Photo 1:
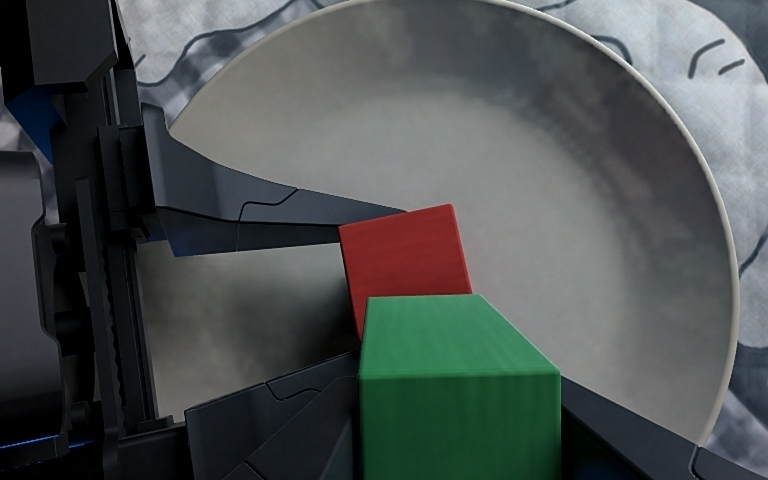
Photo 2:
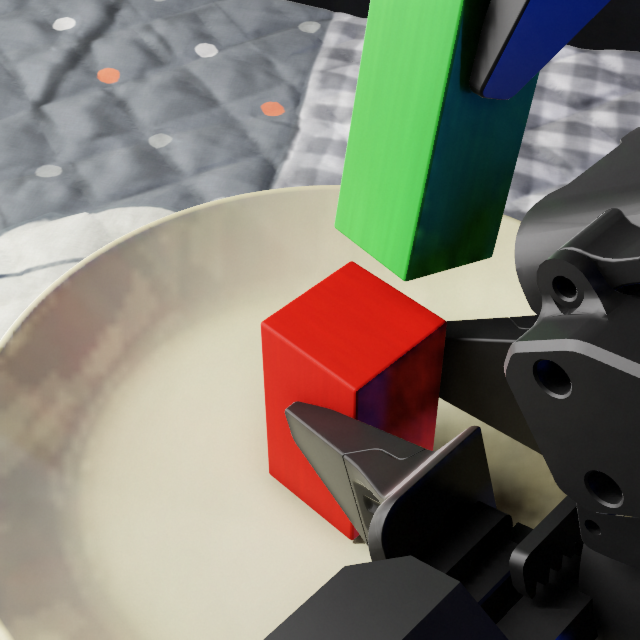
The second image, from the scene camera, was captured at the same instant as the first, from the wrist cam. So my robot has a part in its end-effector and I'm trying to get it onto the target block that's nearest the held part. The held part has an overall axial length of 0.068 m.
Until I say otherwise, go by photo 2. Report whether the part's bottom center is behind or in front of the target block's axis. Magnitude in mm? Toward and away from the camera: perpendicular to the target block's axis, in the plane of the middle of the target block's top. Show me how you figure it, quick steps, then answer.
Bottom at [412, 243], target block at [353, 320]
Gap along the axis ≈ 10.7 mm
Pushed straight on, it lands at [409, 275]
Its miss has a component of 48.3 px away from the viewer
Scale that way ≈ 2.83 px/mm
Offset = 48.3 / 2.83 = 17.1 mm
Answer: behind, 17.1 mm

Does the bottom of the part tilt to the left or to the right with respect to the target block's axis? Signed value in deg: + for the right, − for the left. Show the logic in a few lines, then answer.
Bottom at [412, 243]
50 mm back along its center line: [454, 42]
If it were straight, that would be at [428, 61]
The difference has a component of 25.6 px to the right
At about 4.72 px/mm, that's 25.6 / 4.72 = 5.4 mm
Its upper end leans asin(5.4 / 50) = 6° that way, so its bottom points to the left
Answer: -6

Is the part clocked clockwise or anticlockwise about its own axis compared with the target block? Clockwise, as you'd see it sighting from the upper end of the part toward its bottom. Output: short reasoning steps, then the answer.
Across its bottom, its midline runs from [376, 217] to [450, 270]
Matched to the target block, that would run from [369, 219] to [457, 268]
So it's rolled about 10° clockwise
Answer: clockwise

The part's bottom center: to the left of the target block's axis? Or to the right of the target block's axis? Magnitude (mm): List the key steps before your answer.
Bottom at [412, 243], target block at [353, 320]
Gap along the axis ≈ 10.7 mm
Pushed straight on, it lands at [409, 275]
Its miss has a component of 52.4 px to the right
Scale that way ≈ 4.13 px/mm
Offset = 52.4 / 4.13 = 12.7 mm
Answer: right, 12.7 mm

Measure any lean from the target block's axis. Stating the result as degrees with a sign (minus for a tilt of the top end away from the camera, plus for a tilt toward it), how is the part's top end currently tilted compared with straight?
-12°

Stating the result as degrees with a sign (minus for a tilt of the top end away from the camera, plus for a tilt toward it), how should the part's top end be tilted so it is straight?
+12°
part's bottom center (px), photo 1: [425, 352]
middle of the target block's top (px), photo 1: [405, 272]
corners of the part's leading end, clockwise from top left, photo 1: [366, 296], [481, 293], [483, 408], [369, 411]
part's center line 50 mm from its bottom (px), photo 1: [447, 426]
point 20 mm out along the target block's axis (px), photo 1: [401, 263]
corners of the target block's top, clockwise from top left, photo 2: [257, 320], [351, 257], [449, 320], [356, 392]
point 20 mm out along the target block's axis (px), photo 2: [356, 257]
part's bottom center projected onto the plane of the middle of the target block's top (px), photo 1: [426, 351]
